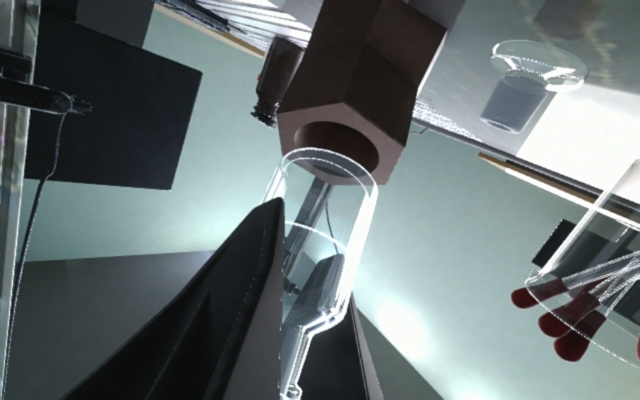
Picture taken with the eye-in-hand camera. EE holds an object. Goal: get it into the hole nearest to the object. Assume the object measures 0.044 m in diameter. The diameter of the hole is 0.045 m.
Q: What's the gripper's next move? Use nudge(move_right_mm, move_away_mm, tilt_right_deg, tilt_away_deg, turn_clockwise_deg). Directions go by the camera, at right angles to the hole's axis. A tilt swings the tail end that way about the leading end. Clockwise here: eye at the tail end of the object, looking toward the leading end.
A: nudge(-1.0, 14.9, 1, 0, 0)
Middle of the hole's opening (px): [335, 152]
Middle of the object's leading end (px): [329, 177]
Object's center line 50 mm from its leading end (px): [287, 290]
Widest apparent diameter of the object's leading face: 99 px
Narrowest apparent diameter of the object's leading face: 50 px
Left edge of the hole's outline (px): [294, 138]
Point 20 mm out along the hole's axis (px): [324, 185]
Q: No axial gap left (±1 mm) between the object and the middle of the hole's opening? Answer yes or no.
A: No
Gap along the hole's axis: 24 mm
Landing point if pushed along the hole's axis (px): [343, 135]
